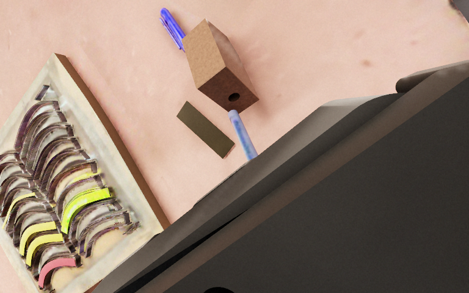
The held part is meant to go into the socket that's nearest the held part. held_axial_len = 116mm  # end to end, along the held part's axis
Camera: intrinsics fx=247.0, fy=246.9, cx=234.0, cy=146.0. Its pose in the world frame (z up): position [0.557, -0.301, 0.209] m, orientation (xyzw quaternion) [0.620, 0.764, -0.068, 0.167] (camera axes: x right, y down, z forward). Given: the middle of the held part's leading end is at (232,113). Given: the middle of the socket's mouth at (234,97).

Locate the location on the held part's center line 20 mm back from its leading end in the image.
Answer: (241,131)
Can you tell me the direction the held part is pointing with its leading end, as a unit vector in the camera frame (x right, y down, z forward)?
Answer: [-0.29, -0.69, 0.66]
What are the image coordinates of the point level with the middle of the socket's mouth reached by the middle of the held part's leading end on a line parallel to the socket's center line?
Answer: (230,108)
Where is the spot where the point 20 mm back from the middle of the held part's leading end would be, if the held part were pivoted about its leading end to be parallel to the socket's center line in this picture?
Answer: (241,135)
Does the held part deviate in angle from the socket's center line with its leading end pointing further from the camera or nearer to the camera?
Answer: Further
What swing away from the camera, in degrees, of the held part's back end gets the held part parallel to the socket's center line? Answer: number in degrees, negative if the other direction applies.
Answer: 10.7
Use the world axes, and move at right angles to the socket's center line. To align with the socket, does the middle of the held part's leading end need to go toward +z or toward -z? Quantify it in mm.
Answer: 7 mm +z
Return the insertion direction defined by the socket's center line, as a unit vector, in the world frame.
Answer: [-0.65, -0.61, -0.46]
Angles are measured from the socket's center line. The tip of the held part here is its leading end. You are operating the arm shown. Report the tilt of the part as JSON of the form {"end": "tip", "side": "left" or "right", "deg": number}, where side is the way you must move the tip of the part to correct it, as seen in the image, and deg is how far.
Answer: {"end": "tip", "side": "right", "deg": 3.0}
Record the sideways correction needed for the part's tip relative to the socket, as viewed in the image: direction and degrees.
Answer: Right, 3.0°
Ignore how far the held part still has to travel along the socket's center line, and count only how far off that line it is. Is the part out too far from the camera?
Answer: Yes
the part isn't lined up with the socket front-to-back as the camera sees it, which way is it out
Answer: back, away from the camera
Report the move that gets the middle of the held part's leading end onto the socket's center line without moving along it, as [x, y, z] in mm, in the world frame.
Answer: [-8.2, 3.7, 6.7]
